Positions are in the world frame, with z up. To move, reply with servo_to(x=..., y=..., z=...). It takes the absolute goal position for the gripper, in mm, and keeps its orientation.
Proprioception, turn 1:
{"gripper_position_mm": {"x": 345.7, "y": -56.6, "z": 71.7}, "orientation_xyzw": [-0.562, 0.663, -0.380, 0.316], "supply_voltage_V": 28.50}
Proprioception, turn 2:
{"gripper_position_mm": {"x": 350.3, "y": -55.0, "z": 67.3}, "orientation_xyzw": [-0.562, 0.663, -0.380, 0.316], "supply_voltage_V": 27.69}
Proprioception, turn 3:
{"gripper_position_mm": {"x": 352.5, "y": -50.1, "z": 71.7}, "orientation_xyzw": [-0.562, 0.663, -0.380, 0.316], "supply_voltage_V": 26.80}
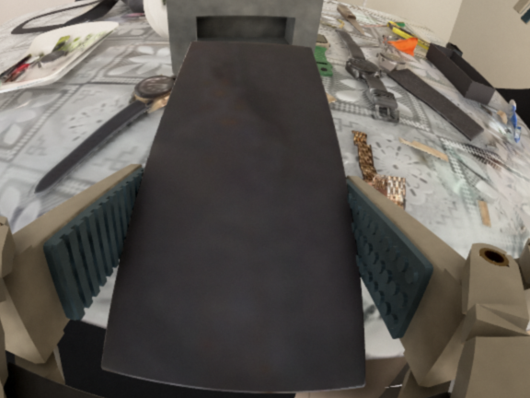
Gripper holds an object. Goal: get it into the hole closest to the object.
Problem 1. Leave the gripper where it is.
servo_to(x=352.5, y=-50.1, z=71.7)
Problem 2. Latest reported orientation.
[-0.562, 0.663, -0.380, 0.316]
